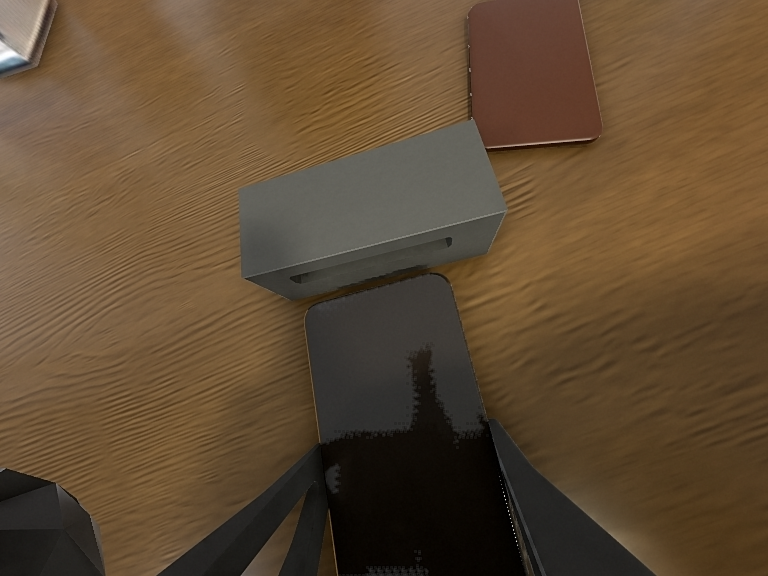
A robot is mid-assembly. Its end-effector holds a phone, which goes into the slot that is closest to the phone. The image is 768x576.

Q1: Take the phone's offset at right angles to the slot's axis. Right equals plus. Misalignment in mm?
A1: -1.6 mm
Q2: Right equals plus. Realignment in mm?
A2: 1.6 mm
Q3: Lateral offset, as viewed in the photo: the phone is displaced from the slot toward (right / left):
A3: Left
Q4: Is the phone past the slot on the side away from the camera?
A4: Yes
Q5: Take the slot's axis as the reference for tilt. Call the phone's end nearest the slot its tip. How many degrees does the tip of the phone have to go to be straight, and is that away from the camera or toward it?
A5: 3.9°, away from the camera
